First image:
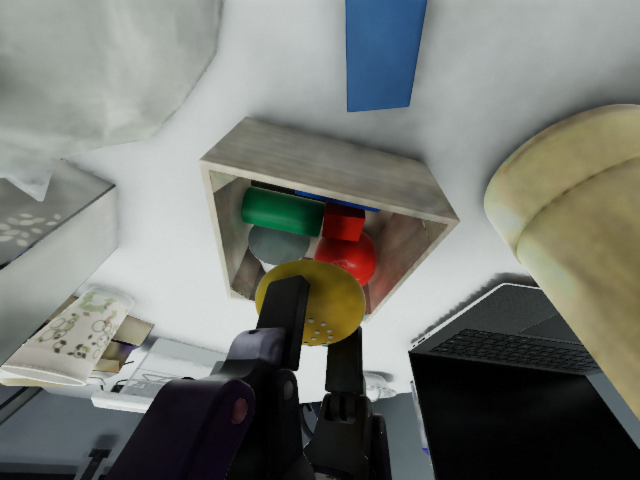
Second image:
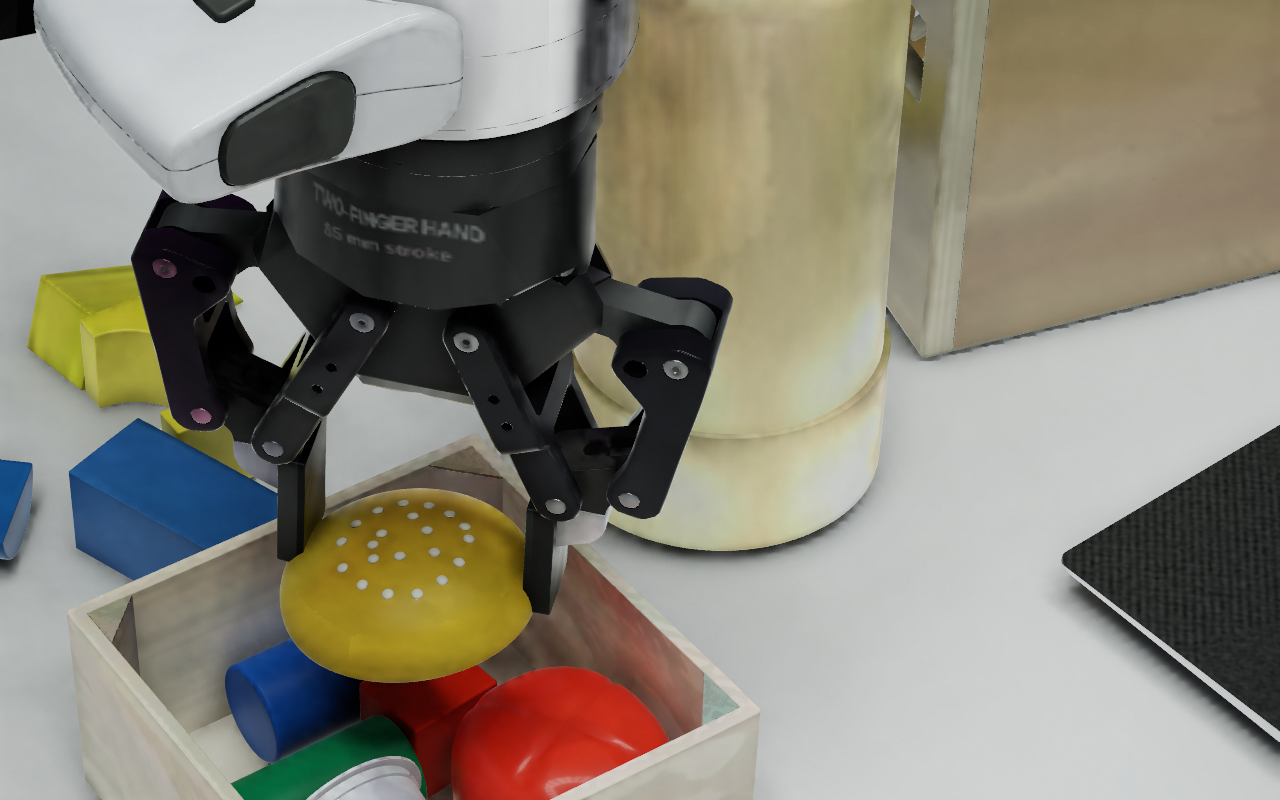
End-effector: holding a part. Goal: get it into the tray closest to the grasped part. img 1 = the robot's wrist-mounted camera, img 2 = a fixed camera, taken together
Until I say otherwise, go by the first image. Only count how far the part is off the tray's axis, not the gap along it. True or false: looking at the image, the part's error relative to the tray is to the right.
True

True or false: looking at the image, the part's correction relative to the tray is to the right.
False

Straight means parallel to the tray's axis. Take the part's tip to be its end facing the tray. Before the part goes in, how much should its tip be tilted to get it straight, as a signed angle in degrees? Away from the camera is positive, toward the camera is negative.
-8°
